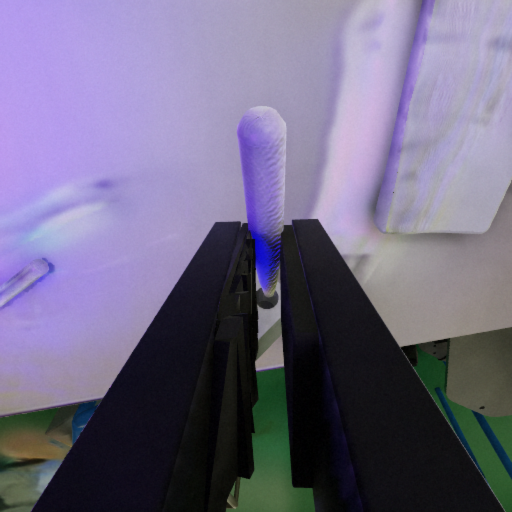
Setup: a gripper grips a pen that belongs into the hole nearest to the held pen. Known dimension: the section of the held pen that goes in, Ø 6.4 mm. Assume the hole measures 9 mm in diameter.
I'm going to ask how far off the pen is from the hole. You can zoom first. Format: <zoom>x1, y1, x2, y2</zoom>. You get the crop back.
<zoom>190, 220, 340, 370</zoom>
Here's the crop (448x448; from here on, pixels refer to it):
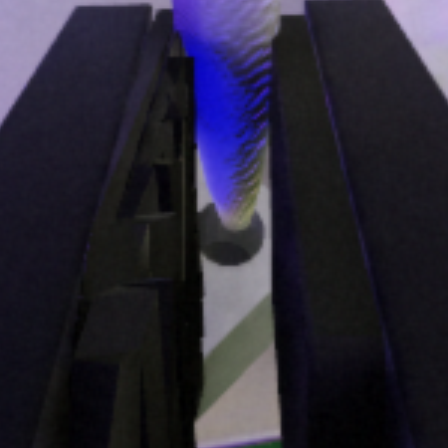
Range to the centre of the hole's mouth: 12.2 cm
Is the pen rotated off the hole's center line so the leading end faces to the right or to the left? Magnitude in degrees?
5 deg right
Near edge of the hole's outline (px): (223, 266)
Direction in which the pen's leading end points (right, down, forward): [0.05, 0.54, 0.84]
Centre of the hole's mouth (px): (228, 231)
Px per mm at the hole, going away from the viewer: 7.5
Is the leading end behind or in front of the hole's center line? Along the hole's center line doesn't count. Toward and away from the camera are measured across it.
In front
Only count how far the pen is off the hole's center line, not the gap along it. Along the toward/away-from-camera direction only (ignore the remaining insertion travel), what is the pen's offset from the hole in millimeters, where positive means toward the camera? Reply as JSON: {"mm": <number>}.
{"mm": 4.8}
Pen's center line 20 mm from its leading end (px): (232, 122)
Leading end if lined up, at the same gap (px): (236, 178)
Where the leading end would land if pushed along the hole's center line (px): (228, 268)
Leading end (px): (235, 219)
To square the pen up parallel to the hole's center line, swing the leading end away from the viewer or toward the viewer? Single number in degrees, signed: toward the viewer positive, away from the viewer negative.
-4
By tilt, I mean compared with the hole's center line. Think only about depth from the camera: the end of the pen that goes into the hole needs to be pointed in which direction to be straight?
Away from the camera
